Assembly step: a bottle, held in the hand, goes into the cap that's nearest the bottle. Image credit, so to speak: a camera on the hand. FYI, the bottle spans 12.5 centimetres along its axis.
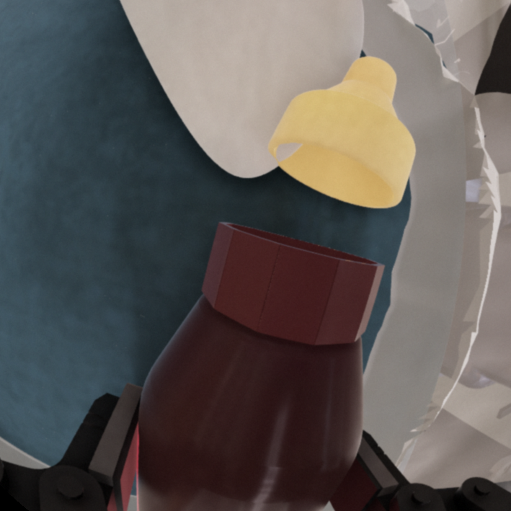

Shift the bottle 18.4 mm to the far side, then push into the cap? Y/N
No. Swing the bottle's tail end 8.6 deg left and 6.8 deg to the near side, pivoting on its leading end. Then make that move, and push it straight in.
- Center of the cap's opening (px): (332, 178)
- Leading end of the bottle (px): (302, 243)
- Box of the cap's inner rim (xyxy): [273, 142, 393, 206]
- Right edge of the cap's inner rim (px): (390, 203)
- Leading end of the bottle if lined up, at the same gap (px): (302, 248)
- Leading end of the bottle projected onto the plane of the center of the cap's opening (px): (339, 155)
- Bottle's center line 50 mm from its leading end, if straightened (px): (216, 423)
